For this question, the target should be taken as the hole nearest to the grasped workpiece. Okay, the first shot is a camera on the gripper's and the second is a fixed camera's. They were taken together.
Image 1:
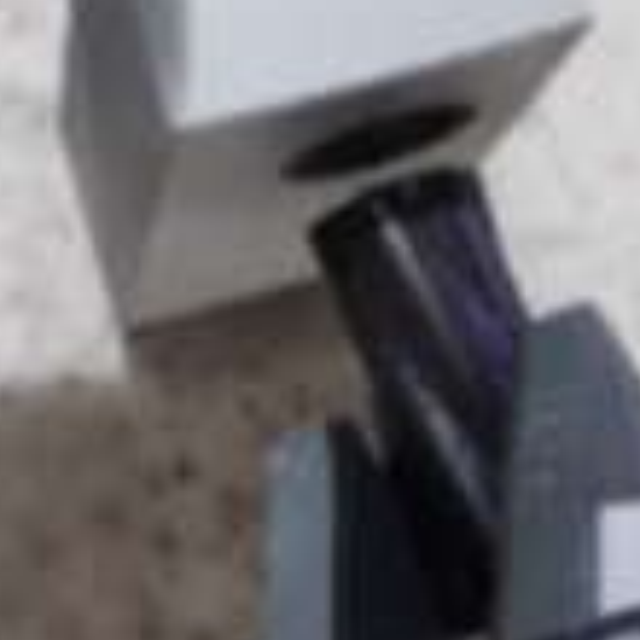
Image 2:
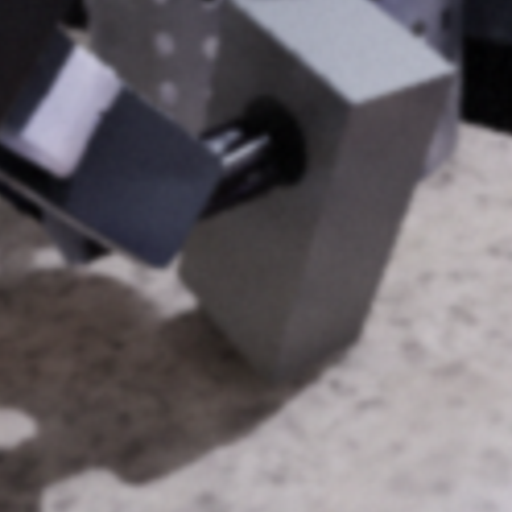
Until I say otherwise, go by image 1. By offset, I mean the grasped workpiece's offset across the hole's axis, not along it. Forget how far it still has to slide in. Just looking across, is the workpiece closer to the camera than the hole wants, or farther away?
farther away
